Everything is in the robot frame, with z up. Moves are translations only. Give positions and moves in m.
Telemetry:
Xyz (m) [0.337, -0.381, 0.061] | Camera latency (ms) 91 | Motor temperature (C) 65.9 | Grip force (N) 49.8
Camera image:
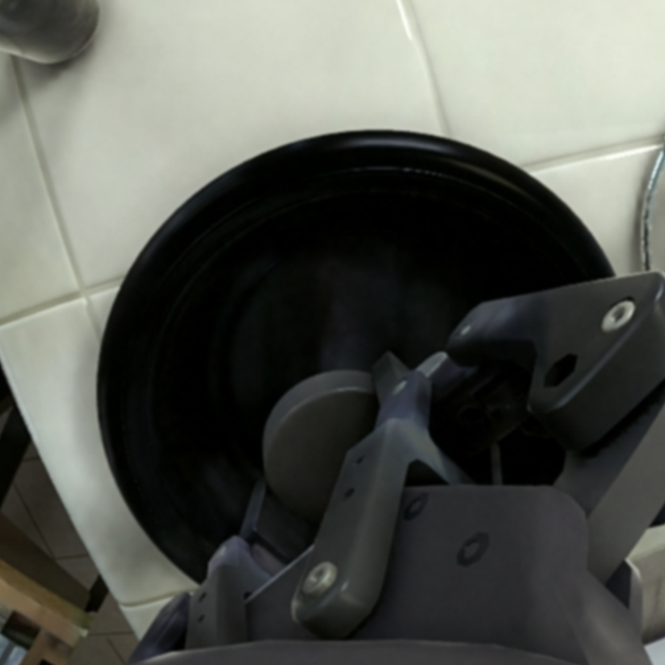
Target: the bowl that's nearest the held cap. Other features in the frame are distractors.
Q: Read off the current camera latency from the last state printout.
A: 91 ms
